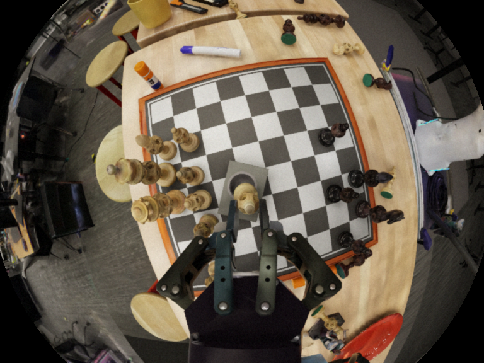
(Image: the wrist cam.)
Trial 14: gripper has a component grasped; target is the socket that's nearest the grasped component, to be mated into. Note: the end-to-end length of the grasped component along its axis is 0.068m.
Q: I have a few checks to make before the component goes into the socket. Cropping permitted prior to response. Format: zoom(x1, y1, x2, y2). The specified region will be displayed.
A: zoom(180, 140, 280, 240)
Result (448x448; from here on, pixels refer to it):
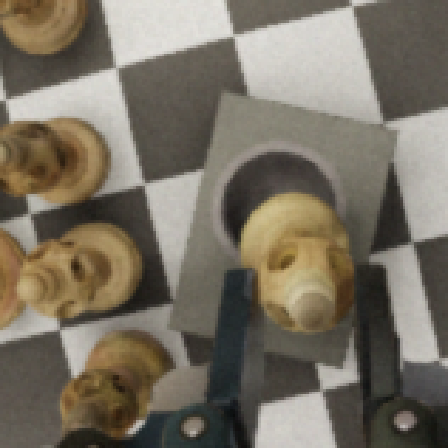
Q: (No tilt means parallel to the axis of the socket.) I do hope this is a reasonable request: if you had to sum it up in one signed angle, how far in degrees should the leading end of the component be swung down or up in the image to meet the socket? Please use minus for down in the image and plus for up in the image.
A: -8°
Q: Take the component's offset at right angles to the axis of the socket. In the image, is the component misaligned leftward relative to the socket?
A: No
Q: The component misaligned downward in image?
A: Yes
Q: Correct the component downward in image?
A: No
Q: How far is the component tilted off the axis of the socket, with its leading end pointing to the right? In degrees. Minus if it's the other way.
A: -4
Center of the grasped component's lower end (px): (293,245)
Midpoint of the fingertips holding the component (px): (307,295)
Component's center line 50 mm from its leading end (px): (309,292)
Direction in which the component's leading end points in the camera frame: [-0.05, -0.12, 0.99]
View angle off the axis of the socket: 1°
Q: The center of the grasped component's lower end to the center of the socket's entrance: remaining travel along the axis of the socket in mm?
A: Can't tell exactly when looking along the axis: probably 0 to 14 mm. A look from the side would settle it.
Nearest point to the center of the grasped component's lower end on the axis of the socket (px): (278,209)
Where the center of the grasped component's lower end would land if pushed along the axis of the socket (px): (293,243)
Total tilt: 9°
